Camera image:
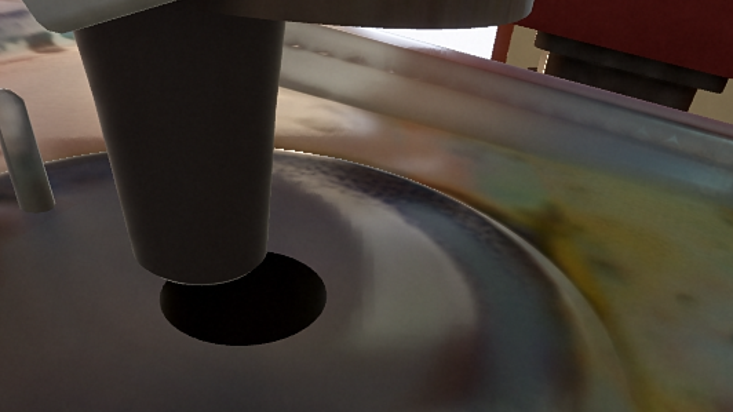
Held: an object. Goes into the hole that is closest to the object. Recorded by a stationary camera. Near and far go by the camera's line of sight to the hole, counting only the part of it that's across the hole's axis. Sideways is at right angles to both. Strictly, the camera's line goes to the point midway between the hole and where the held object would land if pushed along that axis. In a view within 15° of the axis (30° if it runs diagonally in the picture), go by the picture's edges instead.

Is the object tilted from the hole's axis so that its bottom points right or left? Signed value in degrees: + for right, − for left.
-1
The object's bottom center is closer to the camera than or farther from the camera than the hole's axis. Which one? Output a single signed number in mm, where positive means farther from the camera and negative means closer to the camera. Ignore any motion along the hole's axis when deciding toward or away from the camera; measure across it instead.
-2.2
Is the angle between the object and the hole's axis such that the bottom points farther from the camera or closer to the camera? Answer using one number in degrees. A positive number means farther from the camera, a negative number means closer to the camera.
0
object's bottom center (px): (203, 253)
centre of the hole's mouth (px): (247, 293)
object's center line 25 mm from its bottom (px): (185, 38)
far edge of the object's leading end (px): (202, 221)
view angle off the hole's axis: 52 degrees
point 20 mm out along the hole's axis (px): (240, 158)
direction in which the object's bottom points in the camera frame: [-0.21, 0.78, 0.58]
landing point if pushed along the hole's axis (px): (208, 305)
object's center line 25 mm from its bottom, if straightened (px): (181, 38)
